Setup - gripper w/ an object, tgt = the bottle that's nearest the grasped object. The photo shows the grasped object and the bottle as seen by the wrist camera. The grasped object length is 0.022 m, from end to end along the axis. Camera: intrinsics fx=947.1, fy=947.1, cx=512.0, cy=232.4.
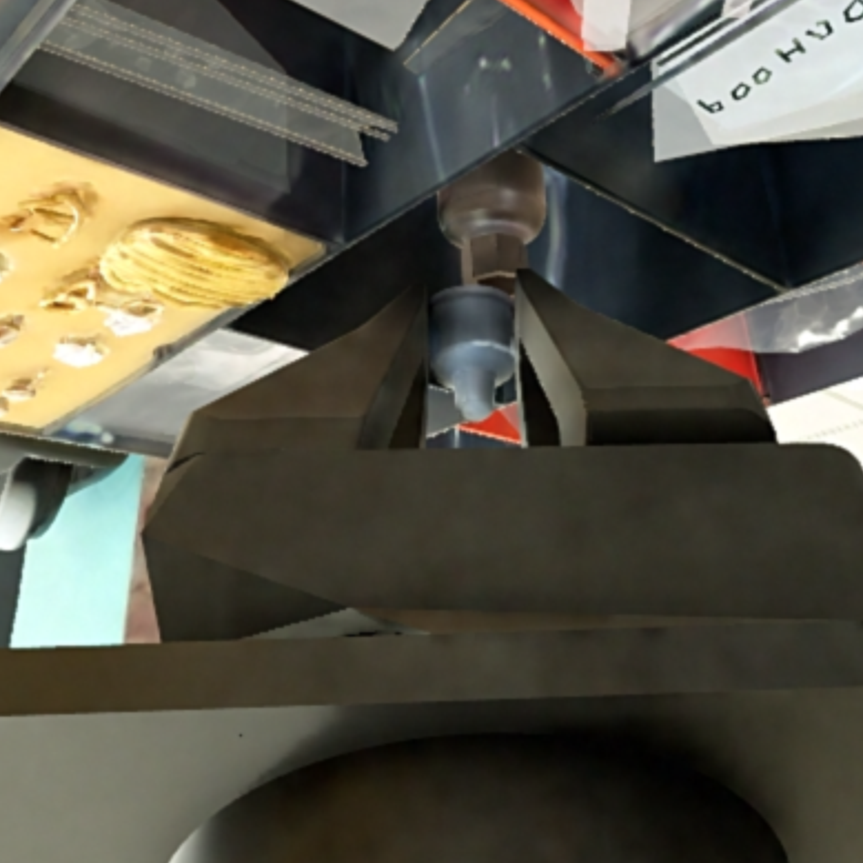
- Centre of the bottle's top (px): [497, 287]
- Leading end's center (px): [469, 310]
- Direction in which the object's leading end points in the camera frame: [-0.07, -0.77, 0.63]
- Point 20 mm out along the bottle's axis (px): [504, 386]
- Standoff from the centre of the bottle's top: 5.8 mm
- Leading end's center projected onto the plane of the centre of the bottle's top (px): [468, 282]
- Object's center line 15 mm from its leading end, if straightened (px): [473, 386]
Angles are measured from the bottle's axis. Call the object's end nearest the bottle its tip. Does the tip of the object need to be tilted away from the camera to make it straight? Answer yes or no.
no
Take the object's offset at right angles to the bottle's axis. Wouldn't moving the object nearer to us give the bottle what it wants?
No
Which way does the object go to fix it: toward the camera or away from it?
Away from the camera, 2.9 mm.
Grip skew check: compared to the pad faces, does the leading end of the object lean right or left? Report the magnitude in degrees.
2° left
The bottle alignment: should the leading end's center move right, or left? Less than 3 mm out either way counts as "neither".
Right
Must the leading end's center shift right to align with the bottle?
Yes
